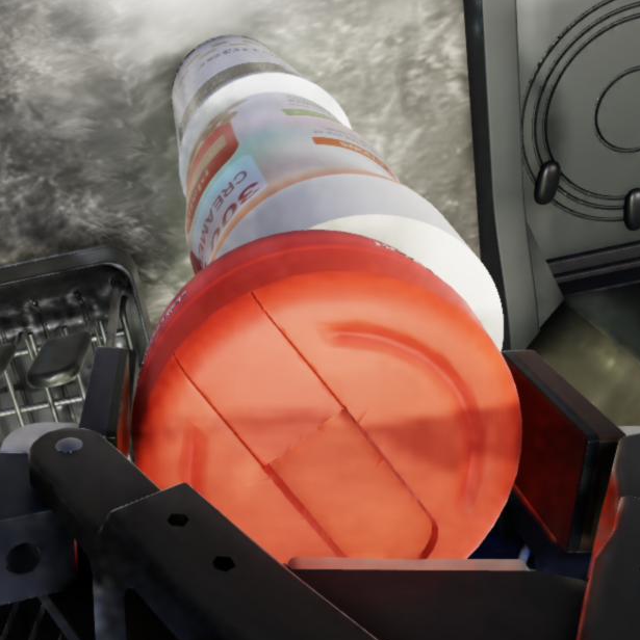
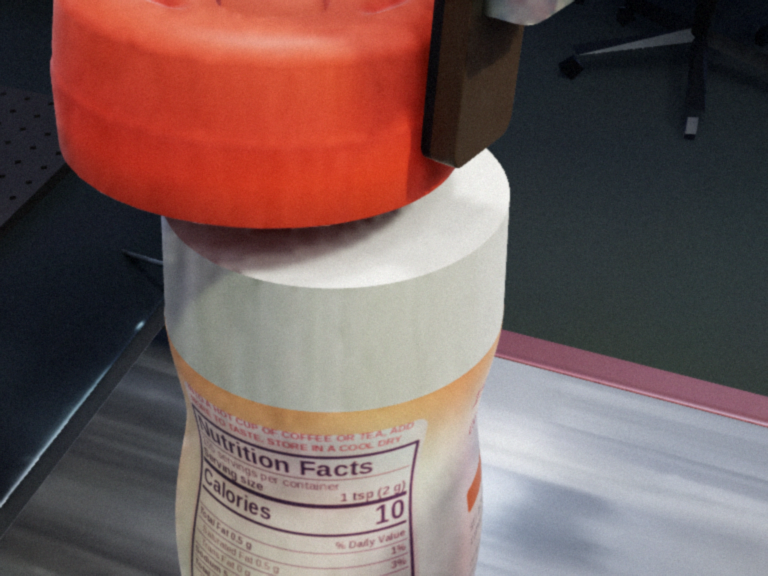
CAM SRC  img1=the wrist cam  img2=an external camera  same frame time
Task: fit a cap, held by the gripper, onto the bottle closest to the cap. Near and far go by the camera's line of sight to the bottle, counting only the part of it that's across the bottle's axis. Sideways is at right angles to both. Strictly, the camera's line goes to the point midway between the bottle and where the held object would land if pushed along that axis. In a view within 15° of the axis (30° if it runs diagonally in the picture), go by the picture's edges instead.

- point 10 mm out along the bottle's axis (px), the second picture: [337, 138]
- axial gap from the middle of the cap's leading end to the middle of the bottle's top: 8 mm
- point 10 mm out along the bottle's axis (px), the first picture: [368, 379]
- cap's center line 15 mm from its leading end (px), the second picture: [266, 62]
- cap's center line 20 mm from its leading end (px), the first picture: [320, 439]
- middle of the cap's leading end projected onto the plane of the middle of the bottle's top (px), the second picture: [265, 173]
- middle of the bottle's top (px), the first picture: [357, 357]
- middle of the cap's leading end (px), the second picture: [264, 136]
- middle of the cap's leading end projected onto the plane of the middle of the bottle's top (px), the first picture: [297, 377]
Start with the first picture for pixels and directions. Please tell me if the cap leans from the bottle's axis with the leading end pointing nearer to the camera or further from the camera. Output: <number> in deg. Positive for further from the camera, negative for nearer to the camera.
+5
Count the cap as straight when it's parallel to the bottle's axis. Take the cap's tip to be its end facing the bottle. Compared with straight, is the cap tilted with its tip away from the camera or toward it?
It's tilted with its tip away from the camera.
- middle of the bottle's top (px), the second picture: [336, 183]
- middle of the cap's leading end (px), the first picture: [303, 395]
